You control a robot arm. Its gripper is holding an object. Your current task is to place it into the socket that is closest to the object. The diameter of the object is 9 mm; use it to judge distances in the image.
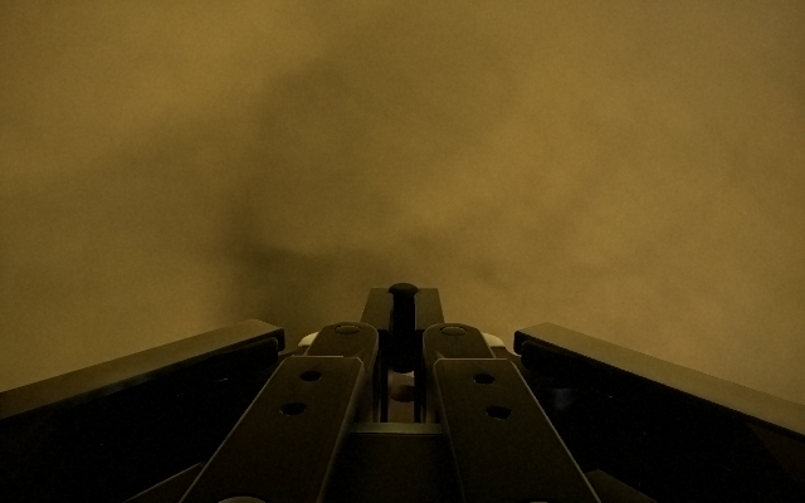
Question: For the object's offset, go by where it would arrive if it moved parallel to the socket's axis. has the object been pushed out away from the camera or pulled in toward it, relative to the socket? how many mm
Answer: pulled in toward the camera, 3.4 mm
